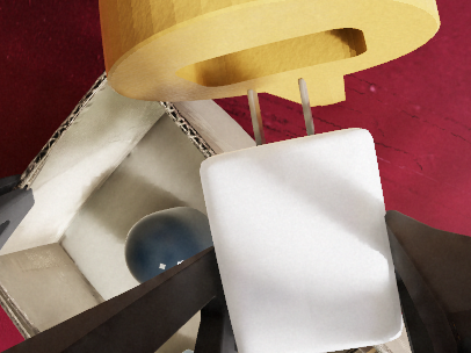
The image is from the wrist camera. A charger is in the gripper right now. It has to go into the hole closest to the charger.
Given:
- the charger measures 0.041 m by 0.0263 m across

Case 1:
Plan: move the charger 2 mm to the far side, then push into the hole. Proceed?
Not yet. Twist the charger 4° counterclockwise, as seen from its rear end. Then make that move, and slide it straight in.

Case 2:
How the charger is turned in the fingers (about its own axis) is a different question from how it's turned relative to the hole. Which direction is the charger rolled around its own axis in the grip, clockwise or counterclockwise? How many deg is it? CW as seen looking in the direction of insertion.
Clockwise, 1°

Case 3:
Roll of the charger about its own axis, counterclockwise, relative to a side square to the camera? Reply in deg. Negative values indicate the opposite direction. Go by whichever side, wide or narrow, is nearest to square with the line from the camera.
+8
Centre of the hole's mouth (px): (275,59)
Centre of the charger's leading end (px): (276,85)
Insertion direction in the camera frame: [-0.18, -0.97, -0.16]
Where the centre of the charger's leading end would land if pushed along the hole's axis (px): (271,58)
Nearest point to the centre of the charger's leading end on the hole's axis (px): (279,86)
